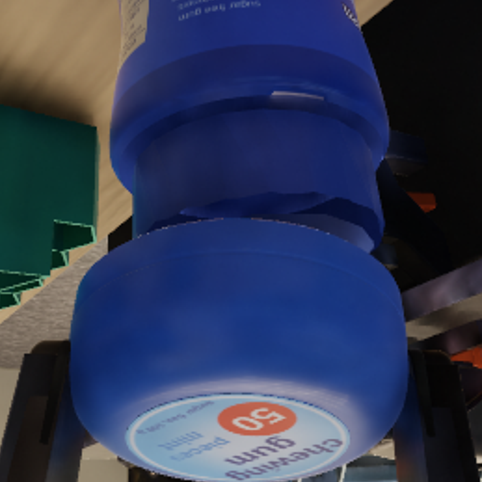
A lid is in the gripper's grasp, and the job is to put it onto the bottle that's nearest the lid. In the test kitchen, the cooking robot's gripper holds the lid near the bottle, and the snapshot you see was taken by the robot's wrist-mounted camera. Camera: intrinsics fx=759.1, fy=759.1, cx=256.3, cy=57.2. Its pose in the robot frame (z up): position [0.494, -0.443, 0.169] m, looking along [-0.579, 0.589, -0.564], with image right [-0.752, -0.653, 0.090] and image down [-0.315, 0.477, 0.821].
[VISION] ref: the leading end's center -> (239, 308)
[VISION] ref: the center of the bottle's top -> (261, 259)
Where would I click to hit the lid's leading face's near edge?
(231, 215)
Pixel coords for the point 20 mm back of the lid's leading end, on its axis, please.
(239, 433)
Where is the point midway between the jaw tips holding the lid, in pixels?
(240, 349)
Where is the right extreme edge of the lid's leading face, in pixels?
(402, 303)
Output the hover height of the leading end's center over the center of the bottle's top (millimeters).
12 mm
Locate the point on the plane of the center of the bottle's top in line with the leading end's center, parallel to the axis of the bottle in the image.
(234, 239)
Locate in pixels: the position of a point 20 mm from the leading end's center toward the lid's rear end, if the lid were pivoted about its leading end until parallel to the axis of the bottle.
(249, 440)
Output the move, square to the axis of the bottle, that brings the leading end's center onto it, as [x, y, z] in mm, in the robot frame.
[-11.0, 5.1, 0.0]
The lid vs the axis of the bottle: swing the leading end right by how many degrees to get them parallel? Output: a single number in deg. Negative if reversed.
-4
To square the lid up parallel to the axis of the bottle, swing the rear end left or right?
right
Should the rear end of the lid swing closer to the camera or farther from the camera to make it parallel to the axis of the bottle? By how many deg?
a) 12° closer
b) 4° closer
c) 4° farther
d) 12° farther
d
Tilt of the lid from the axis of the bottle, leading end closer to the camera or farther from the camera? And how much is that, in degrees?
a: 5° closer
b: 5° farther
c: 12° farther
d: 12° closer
c
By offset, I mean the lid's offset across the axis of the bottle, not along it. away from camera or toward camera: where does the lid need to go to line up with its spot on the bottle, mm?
away from camera, 11 mm
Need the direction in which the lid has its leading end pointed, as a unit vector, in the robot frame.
[-0.19, 0.10, -0.98]
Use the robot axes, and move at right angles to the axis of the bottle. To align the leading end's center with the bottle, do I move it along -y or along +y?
+y
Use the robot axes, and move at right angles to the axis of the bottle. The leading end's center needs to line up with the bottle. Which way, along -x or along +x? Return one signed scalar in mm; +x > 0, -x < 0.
-11
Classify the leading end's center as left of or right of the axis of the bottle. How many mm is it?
left, 5 mm
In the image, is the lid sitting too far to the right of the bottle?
No
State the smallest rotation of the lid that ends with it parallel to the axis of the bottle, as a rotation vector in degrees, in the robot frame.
[-6, -11, 0]
